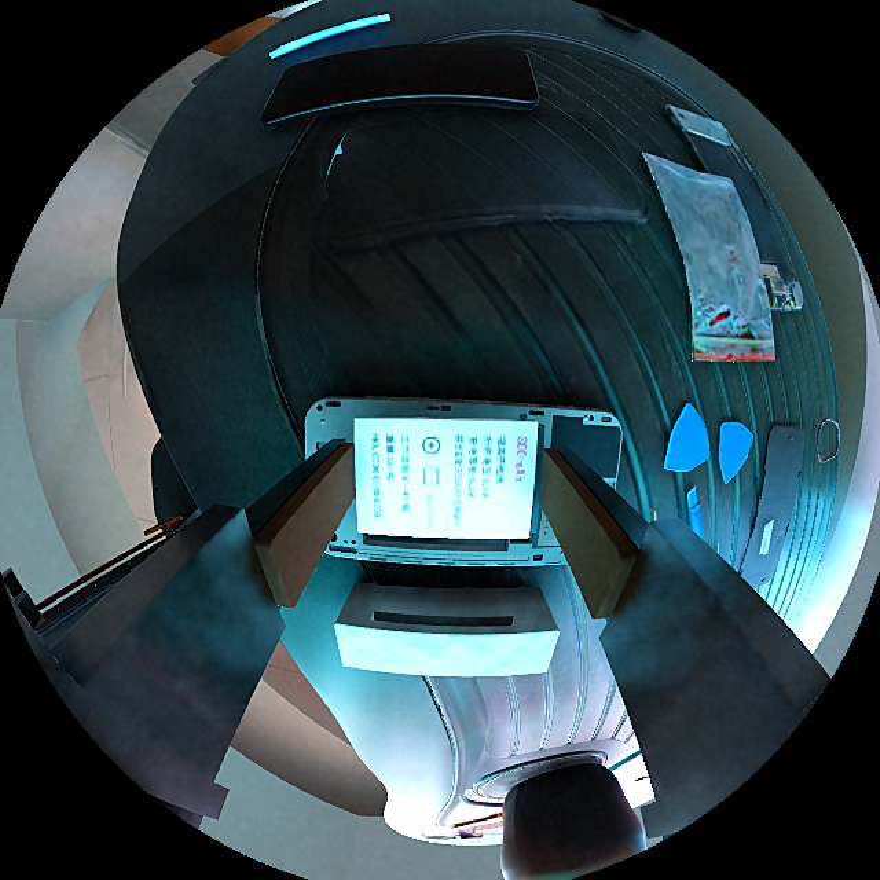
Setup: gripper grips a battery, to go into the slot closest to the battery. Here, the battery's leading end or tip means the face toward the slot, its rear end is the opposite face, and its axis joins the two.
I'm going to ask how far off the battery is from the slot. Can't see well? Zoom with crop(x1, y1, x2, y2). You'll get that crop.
crop(330, 350, 660, 680)
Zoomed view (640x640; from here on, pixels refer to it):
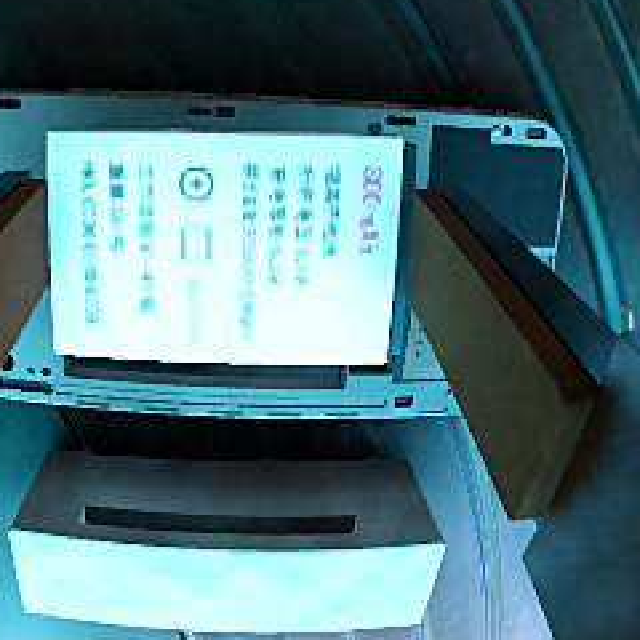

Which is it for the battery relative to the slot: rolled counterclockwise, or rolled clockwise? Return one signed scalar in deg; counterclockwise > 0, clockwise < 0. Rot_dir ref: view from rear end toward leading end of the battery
-1

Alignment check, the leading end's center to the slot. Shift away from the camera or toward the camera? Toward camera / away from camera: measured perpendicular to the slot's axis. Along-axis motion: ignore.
Away

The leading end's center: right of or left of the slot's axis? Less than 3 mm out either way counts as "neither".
neither
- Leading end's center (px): [225, 357]
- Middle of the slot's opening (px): [219, 524]
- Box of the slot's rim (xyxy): [78, 505, 361, 533]
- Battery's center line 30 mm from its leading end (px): [230, 153]
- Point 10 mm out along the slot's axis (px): [222, 483]
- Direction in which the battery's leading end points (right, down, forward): [-0.02, 0.99, 0.13]
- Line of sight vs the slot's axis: 49 degrees
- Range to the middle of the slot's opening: 12.0 cm
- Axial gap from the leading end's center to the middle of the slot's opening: 39.2 mm
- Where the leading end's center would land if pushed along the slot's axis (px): [216, 550]
